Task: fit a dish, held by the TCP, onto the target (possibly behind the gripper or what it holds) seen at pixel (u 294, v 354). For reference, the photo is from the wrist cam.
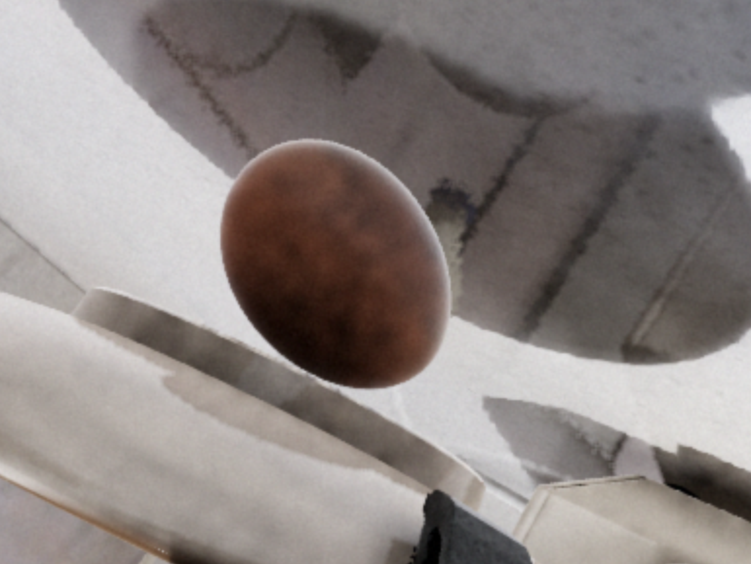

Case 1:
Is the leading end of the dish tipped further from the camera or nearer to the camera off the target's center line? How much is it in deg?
4.1° nearer
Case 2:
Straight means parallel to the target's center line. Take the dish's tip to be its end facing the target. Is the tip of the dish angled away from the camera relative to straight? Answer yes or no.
no
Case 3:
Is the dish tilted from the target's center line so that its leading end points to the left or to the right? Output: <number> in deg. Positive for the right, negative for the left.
-6.1
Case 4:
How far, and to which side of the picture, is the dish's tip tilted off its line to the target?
6.1° to the left
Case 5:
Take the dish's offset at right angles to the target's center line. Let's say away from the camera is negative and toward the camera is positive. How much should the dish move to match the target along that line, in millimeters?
-5 mm
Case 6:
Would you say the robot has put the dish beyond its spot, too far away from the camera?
No
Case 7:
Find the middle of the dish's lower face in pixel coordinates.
(292, 390)
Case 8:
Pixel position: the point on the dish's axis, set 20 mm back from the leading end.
(247, 479)
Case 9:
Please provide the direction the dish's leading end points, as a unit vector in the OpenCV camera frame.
[0.45, -0.89, 0.07]
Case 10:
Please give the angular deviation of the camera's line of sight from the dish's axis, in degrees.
85.0
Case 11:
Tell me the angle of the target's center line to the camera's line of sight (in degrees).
79.2
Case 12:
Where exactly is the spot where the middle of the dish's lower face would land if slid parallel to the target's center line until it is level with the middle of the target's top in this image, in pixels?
(311, 360)
